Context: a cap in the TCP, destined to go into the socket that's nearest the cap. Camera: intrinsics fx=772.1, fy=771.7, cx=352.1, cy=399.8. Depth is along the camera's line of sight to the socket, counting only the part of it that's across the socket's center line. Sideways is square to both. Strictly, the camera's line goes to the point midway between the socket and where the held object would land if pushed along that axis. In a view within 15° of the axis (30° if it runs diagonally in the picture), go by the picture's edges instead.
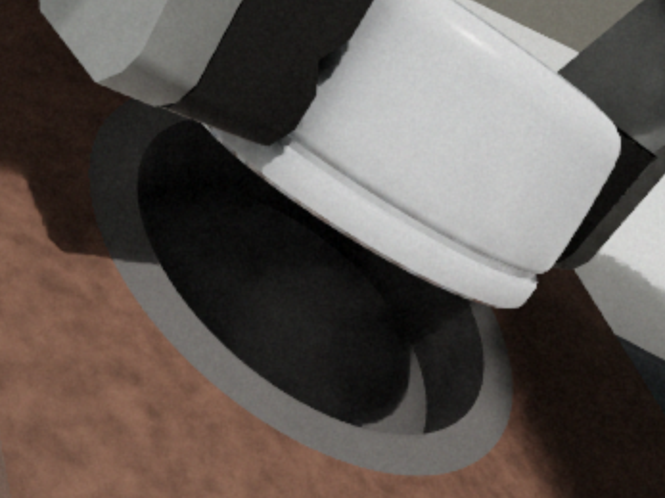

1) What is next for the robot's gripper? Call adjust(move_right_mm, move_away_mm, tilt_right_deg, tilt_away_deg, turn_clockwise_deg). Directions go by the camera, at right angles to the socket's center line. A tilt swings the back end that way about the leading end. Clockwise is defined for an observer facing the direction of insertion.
adjust(1.9, 1.2, 8, -16, 0)
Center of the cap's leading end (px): x=361, y=197
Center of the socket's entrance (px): x=330, y=263
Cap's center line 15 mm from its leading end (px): x=442, y=62
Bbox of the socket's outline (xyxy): [136, 117, 483, 435]
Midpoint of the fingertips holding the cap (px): x=364, y=185
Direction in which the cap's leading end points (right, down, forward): [-0.52, 0.77, 0.38]
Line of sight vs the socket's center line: 59°
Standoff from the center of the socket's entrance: 0.0093 m
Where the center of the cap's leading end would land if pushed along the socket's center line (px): x=313, y=256
